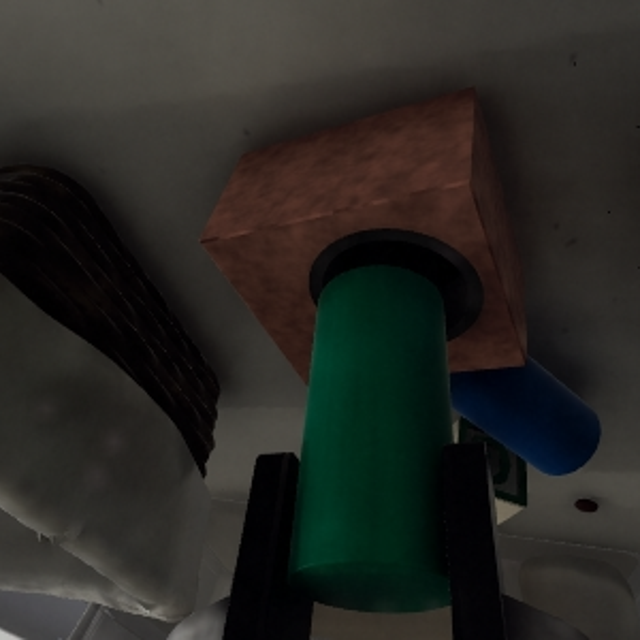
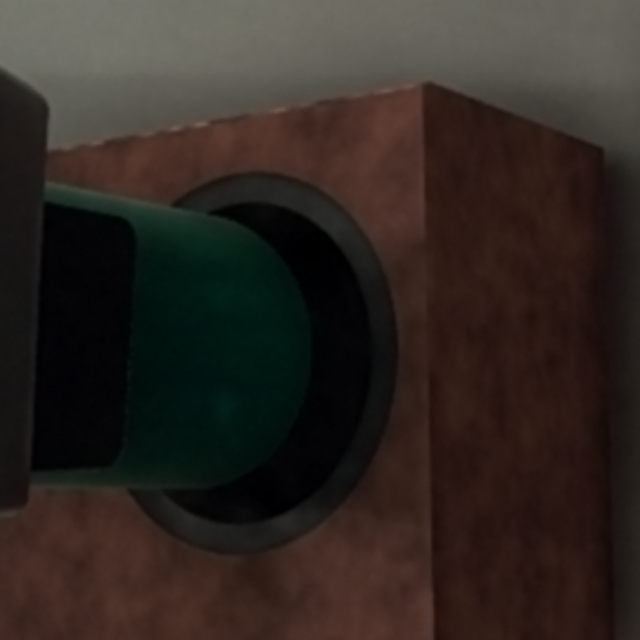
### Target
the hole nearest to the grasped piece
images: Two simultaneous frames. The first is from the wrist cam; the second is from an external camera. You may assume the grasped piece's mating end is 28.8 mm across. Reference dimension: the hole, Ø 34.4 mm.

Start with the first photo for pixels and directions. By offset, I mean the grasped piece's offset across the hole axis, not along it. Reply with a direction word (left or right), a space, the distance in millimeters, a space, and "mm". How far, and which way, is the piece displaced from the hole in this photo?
left 2.6 mm
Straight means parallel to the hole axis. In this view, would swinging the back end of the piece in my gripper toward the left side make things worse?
No
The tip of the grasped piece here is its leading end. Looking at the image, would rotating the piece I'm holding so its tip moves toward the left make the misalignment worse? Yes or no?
Yes
